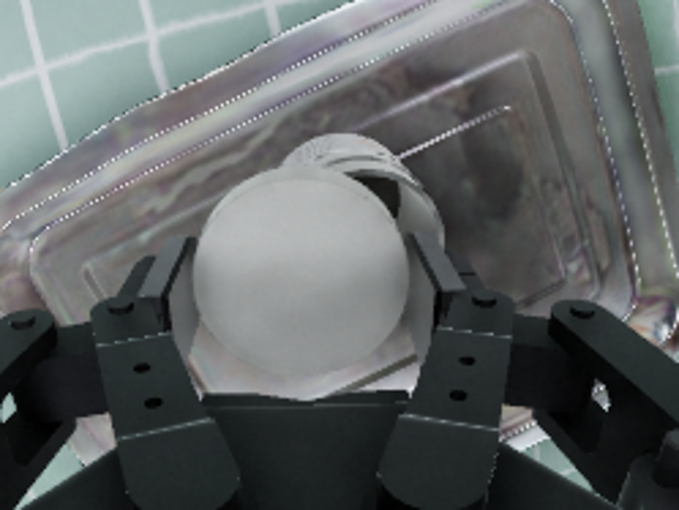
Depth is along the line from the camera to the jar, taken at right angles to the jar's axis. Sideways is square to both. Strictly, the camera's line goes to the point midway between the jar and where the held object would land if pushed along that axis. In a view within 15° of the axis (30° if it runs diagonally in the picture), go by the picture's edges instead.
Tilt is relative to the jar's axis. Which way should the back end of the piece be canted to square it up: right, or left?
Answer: It should be canted right.

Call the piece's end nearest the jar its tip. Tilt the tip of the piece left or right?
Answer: Left

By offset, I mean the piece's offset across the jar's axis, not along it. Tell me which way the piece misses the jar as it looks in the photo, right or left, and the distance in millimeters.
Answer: Left, 17.4 millimeters

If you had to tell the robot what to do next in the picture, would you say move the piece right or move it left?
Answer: I'd say move it right.

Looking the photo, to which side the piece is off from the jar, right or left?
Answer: Left

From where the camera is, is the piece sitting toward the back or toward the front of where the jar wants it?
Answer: front

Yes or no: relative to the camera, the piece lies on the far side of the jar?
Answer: No

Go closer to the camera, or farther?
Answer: Farther.
